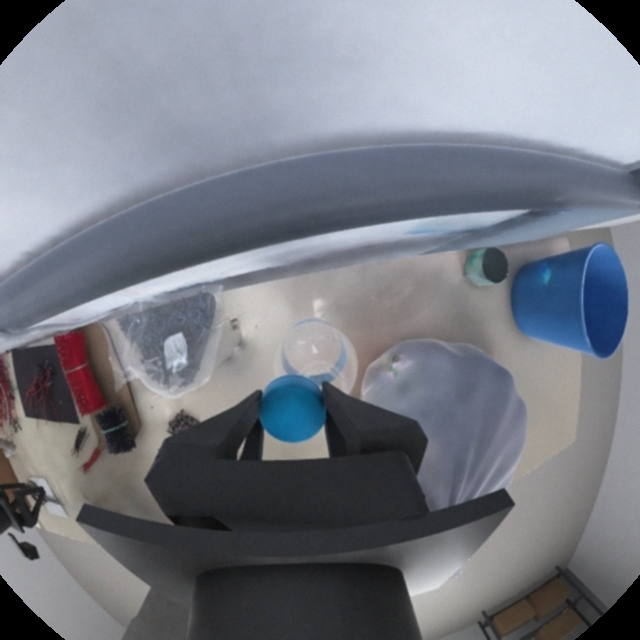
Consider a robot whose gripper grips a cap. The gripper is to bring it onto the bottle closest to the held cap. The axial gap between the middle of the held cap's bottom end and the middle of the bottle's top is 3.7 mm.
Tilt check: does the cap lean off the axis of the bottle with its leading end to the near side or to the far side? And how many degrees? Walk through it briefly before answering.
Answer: If it were straight, the cap would be seen about 20° from end-on
It's seen about 26° from end-on
Its tail end leans 26 - 20 = 6° to the far side, so its leading end points to the near side
Answer: 6° to the near side
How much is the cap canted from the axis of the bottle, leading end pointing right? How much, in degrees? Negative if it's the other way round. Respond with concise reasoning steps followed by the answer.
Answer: Leading end at x=292, y=403
10 mm back along its center line: x=292, y=412
If it were straight, that would be at x=292, y=410
The difference has a component of 0.1 px right
At about 2.06 px/mm, that's 0.1 / 2.06 = 0.0 mm
Its tail end leans asin(0.0 / 10) = 0° that way
Answer: 0
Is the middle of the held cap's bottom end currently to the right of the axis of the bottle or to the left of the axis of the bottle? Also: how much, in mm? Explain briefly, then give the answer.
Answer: Leading end at x=292, y=403, bottle at x=321, y=394
Gap along the axis ≈ 3.7 mm
Pushed straight on, it lands at x=293, y=401
Its miss has a component of 28.6 px left
Scale that way ≈ 1.89 px/mm
Offset = 28.6 / 1.89 = 15.1 mm
Answer: 15.1 mm left
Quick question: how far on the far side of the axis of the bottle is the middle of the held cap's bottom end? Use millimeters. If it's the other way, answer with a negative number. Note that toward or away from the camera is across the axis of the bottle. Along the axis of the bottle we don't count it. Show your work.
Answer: Leading end at x=292, y=403, bottle at x=321, y=394
Gap along the axis ≈ 3.7 mm
Pushed straight on, it lands at x=293, y=401
Its miss has a component of 5.8 px to the far side
Scale that way ≈ 1.77 px/mm
Offset = 5.8 / 1.77 = 3.3 mm
Answer: 3.3
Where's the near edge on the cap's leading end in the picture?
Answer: x=291, y=374
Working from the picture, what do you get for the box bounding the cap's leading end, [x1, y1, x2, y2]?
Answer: [261, 374, 324, 430]
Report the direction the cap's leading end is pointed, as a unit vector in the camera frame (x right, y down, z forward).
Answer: [-0.06, -0.16, 0.99]
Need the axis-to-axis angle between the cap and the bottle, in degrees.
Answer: 6
